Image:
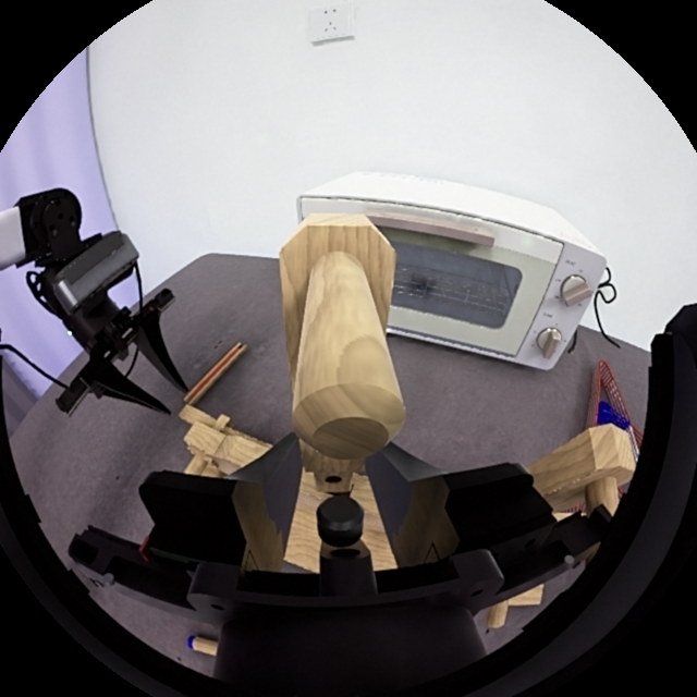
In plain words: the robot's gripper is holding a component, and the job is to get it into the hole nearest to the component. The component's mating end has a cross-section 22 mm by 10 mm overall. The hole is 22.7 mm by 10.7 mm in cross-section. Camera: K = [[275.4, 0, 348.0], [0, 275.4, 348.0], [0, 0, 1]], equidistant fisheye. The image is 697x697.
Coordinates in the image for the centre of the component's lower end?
(333, 485)
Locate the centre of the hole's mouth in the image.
(334, 487)
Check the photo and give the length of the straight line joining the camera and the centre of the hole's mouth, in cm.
19.4 cm
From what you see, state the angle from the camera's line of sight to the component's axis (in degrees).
25
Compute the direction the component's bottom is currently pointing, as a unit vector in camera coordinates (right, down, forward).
[-0.05, 0.80, 0.60]
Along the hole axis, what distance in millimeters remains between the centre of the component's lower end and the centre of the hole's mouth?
Hard to tell at this size: about 0 to 15 mm. A closer look would help.
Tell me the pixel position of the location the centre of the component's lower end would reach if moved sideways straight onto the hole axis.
(333, 481)
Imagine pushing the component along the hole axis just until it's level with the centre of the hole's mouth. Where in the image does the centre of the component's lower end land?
(334, 490)
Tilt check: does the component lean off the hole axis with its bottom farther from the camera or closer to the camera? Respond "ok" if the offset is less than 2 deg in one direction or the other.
Closer
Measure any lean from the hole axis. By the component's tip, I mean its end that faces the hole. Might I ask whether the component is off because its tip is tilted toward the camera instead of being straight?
Yes
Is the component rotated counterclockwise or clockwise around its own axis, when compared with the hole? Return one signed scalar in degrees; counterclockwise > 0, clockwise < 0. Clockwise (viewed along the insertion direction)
+22
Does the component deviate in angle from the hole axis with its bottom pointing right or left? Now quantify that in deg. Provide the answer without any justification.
5 deg left
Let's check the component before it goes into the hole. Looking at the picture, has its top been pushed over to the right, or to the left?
Right
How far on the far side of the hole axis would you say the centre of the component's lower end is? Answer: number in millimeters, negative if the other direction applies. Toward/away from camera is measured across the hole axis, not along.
-2.7
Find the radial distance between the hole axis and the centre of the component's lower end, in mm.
2.8
